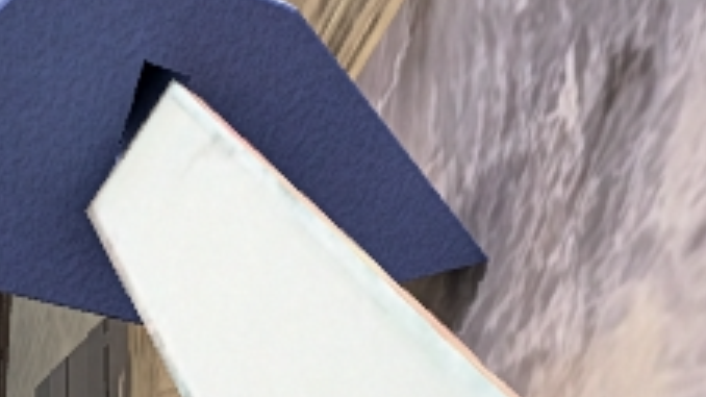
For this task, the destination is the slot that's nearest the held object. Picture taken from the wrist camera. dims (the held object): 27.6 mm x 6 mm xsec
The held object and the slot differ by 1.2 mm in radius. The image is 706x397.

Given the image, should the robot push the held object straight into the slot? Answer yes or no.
No. Roll the held object 16.6 degrees counterclockwise, as seen from its back end. Then slide it straight in.
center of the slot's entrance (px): (142, 151)
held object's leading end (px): (143, 155)
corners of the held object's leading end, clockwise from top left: (172, 78), (200, 99), (115, 228), (85, 210)
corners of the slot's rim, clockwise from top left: (143, 60), (190, 77), (141, 236), (95, 223)
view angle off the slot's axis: 17.8 degrees
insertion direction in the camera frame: [-0.38, -0.50, 0.78]
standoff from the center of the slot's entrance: 2 mm
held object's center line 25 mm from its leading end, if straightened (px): (170, 199)
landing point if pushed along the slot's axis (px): (141, 152)
